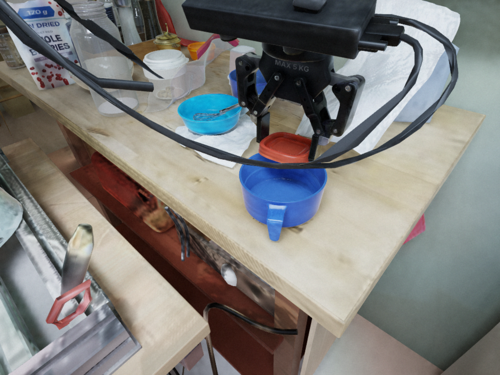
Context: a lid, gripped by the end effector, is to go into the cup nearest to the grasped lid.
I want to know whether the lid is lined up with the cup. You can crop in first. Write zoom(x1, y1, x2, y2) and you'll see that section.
zoom(220, 80, 370, 230)
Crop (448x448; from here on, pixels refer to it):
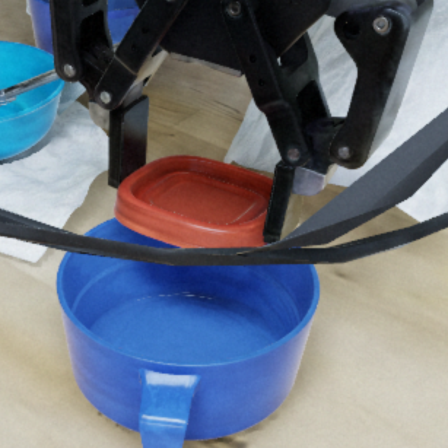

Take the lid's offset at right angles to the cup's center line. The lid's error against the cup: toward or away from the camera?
Away

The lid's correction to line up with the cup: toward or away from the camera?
Toward

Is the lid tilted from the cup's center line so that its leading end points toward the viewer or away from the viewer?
Toward
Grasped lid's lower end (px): (202, 214)
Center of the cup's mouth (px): (186, 276)
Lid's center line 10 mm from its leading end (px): (206, 193)
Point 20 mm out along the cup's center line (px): (188, 236)
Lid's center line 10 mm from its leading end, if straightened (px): (204, 195)
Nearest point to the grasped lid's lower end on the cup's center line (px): (187, 258)
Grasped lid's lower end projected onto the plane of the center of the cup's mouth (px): (201, 232)
